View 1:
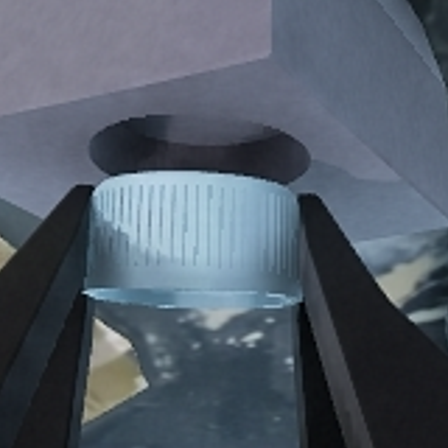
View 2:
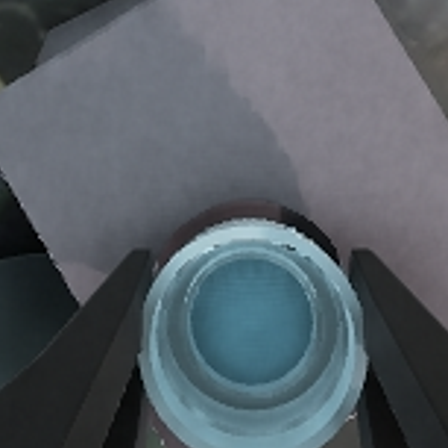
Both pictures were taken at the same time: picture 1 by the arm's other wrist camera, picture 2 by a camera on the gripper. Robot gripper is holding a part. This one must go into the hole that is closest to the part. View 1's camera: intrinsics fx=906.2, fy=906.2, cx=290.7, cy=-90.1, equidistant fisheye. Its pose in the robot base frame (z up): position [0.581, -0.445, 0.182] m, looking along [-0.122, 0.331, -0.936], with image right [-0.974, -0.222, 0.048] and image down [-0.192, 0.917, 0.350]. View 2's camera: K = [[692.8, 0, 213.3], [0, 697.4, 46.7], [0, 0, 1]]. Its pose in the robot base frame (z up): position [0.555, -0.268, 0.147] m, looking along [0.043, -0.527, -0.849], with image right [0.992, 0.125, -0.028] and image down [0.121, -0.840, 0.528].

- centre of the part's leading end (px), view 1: (195, 193)
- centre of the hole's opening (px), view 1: (198, 160)
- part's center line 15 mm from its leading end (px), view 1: (192, 293)
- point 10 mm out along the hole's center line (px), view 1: (196, 222)
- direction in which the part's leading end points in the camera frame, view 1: [0.00, -0.87, 0.50]
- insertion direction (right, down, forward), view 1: [-0.01, -0.79, 0.61]
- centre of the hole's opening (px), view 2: (249, 301)
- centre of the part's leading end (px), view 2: (251, 315)
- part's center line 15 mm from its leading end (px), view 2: (251, 342)
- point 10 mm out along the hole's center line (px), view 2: (250, 325)
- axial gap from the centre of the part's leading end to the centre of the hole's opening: 5.4 mm
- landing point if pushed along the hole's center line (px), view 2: (250, 302)
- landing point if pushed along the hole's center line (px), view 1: (196, 159)
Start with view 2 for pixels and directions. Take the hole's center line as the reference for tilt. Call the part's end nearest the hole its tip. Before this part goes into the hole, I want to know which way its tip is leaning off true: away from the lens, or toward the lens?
Away from the lens
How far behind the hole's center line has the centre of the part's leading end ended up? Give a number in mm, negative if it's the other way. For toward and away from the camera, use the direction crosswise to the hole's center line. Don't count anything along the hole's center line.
0.2
